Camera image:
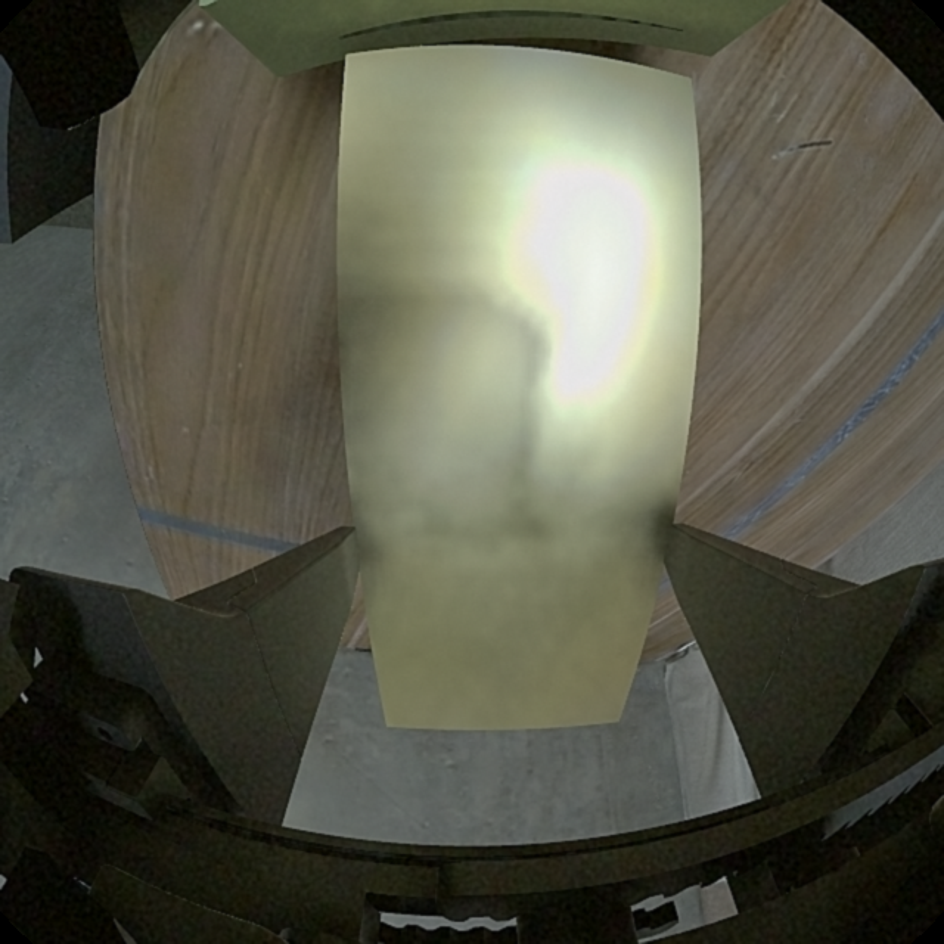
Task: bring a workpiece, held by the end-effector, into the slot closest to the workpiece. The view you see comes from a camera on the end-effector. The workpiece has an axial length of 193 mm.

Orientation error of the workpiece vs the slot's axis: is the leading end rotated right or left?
Right
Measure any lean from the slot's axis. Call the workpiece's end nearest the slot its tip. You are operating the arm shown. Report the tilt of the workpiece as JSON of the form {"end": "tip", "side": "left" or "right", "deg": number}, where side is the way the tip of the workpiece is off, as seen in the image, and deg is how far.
{"end": "tip", "side": "right", "deg": 6}
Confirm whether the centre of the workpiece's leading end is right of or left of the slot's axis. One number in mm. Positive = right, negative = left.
-0.2
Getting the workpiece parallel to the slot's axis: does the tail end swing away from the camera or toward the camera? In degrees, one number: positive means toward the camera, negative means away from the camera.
-5
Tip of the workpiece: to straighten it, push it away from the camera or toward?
Toward
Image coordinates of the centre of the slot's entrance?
[520, 13]
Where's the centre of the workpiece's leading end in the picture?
[525, 47]
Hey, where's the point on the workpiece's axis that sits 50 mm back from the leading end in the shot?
[528, 244]
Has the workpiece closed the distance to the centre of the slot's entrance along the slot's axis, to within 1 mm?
No
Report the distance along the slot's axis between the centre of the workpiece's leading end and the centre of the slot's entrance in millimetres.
10.3 mm
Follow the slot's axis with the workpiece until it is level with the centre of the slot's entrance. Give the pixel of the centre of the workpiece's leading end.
[519, 14]
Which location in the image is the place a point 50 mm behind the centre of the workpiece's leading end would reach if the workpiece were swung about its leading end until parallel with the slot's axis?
[553, 246]
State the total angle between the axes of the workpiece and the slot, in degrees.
8°
